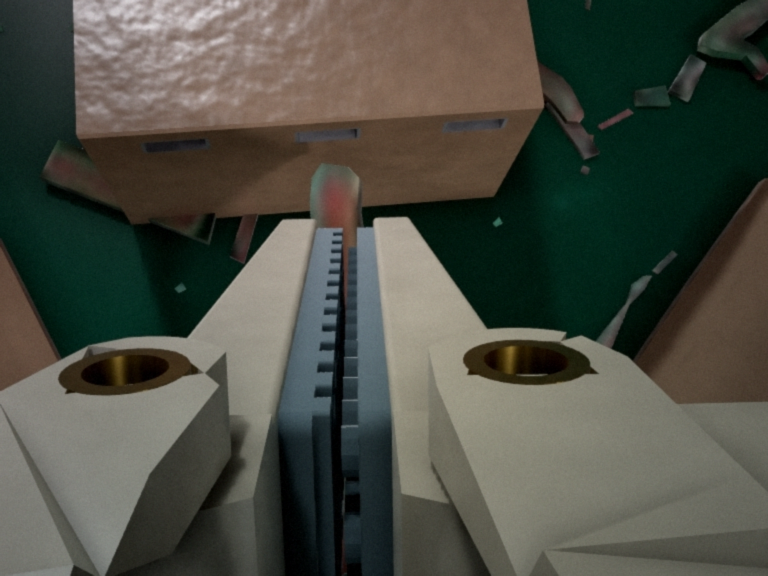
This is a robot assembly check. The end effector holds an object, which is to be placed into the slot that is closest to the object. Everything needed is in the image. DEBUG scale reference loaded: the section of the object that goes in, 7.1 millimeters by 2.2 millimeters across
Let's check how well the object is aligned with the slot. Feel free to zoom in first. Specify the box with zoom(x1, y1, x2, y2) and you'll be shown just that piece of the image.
zoom(240, 70, 400, 230)
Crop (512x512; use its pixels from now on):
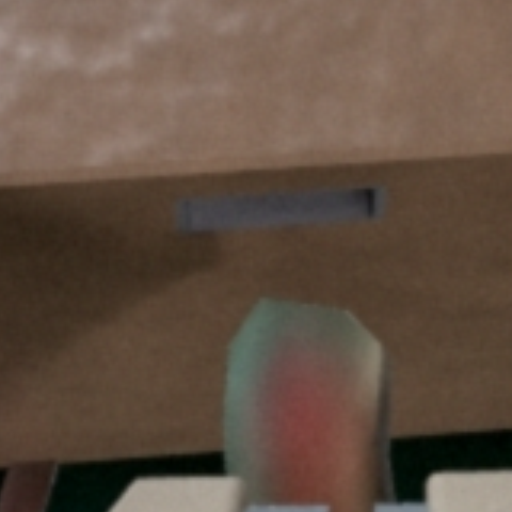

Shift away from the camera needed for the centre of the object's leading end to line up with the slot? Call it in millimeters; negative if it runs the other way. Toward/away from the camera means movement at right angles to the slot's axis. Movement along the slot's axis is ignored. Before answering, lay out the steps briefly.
Leading end at (297, 300), slot at (281, 209)
Gap along the axis ≈ 5.3 mm
Pushed straight in, it lands at (285, 181)
Its miss has a component of 27.2 px towards the camera
Scale that way ≈ 10.12 px/mm
Offset = 27.2 / 10.12 = 2.7 mm
Answer: 2.7

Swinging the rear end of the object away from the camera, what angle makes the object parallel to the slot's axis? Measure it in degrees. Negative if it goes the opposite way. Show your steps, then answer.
If it were straight, the object would be seen about 67° from end-on
It's seen about 68° from end-on
Its rear end leans 68 - 67 = 1° away from the camera, so its leading end points towards the camera
Answer: -1

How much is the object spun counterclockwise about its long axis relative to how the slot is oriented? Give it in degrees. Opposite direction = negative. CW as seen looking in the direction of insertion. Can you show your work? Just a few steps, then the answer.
Across its leading end, its midline runs from (239, 309) to (355, 290)
Matched to the slot, that would run from (236, 303) to (357, 297)
So it's rolled about 17° counterclockwise
Answer: 17

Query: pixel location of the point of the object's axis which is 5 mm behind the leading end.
(306, 415)

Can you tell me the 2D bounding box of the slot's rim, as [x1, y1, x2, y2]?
[186, 187, 376, 231]

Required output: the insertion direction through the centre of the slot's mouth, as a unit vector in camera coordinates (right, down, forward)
[-0.11, -0.96, 0.24]

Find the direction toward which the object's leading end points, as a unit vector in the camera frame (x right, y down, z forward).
[-0.09, -0.97, 0.23]

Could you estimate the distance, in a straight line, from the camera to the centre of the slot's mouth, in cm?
12.0 cm

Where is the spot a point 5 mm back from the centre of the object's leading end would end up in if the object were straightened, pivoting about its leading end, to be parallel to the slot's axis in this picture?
(309, 414)
